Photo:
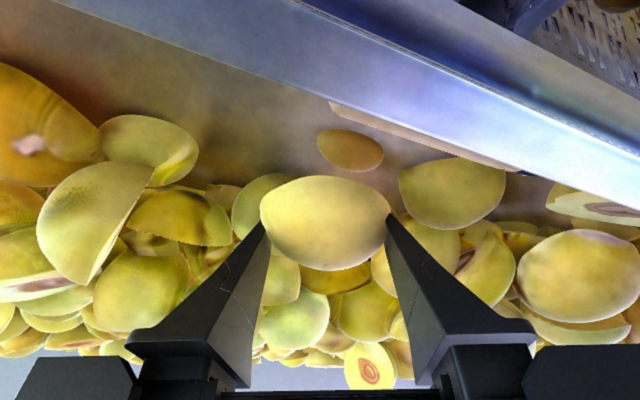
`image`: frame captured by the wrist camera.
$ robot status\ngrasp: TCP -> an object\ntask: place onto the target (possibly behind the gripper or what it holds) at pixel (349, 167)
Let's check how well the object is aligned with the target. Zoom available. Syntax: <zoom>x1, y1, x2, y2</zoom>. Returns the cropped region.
<zoom>210, 140, 430, 360</zoom>
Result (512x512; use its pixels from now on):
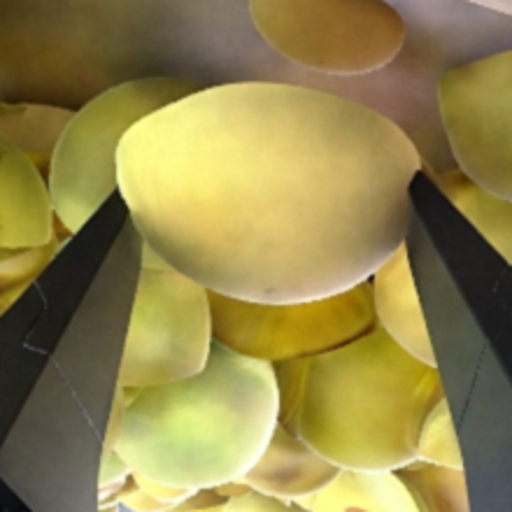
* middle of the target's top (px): (323, 63)
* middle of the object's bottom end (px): (271, 171)
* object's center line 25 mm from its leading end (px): (276, 273)
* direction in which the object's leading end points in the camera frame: [-0.04, -0.82, 0.57]
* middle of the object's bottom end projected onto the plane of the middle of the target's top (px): (280, 66)
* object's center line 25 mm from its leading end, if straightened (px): (260, 281)

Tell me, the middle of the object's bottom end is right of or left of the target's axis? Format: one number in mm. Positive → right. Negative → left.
-10.1

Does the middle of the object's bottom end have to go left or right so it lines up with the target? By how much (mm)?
right, 10.1 mm

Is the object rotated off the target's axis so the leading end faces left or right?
left

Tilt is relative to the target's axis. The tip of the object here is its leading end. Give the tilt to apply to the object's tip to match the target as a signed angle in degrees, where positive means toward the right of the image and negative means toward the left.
+7°

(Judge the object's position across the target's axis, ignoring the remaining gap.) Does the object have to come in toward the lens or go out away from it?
in

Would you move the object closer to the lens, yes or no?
Yes

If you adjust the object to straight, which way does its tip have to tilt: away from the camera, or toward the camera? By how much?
Toward the camera, 13 degrees

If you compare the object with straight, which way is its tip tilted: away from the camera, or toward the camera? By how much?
Away from the camera, 13 degrees
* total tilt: 15°
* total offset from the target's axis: 10.7 mm
